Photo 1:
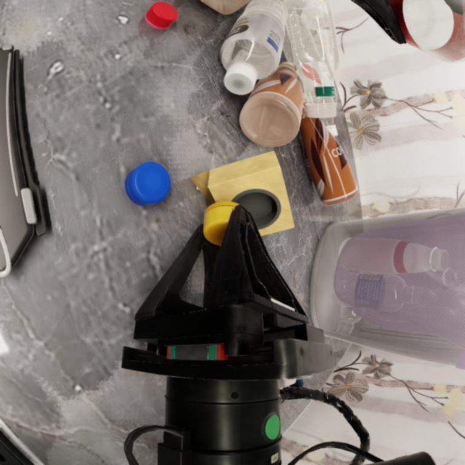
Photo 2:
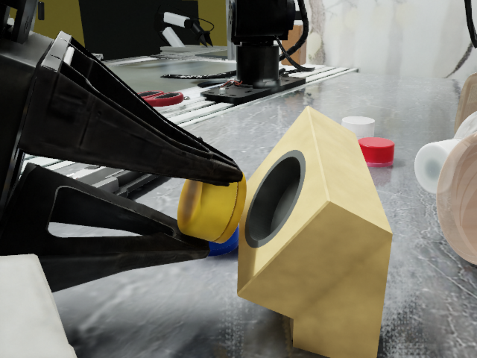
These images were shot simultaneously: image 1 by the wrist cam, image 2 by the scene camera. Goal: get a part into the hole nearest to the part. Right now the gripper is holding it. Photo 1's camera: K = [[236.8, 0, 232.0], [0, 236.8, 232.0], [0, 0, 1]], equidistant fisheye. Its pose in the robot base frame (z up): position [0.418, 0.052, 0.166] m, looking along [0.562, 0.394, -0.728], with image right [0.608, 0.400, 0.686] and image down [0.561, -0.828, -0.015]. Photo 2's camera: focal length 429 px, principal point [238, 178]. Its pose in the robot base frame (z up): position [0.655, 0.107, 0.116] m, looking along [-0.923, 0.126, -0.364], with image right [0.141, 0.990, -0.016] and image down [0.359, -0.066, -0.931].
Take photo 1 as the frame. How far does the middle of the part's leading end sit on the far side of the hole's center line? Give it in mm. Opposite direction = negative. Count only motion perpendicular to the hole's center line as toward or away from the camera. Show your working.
Photo 1: leading end at [226, 215], hole at [254, 210]
Photo 2: leading end at [228, 206], hole at [273, 197]
Let g be the gap along the axis, d the offset away from photo 1's camera, and s the offset to the right in photo 1
s ≈ -20.7 mm
In photo 1 it looks 0.6 mm out along the axis: 0.64 g + 0.77 d + 0.07 s = 0.6
In photo 2 it looks 14.3 mm out along the axis: 0.92 g - 0.25 d - 0.29 s = 14.3
Solving: g = 7.9 mm, d = -3.9 mm
Answer: -3.9
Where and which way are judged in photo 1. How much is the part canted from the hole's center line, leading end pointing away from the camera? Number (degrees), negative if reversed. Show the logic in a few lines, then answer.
If it were straight, the part would be seen about 40° from end-on
It's seen about 51° from end-on
Its tail end leans 51 - 40 = 11° away from the camera, so its leading end points toward the camera
Answer: -11
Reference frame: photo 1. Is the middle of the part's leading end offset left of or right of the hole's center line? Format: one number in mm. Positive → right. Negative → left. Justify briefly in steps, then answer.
Leading end at [226, 215], hole at [254, 210]
Gap along the axis ≈ 8.0 mm
Pushed straight in, it lands at [226, 208]
Its miss has a component of 28.6 px left
Scale that way ≈ 1.38 px/mm
Offset = 28.6 / 1.38 = 20.7 mm
Answer: -20.7
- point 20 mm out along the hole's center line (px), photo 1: [257, 229]
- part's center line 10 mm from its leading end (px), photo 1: [225, 227]
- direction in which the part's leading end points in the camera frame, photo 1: [0.00, -0.82, 0.58]
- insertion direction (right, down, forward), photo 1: [-0.02, -0.70, 0.72]
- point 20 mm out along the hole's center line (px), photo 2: [225, 174]
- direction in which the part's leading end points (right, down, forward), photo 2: [0.88, 0.27, 0.38]
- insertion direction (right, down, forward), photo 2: [0.85, 0.43, 0.30]
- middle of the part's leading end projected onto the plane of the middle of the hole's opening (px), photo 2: [245, 214]
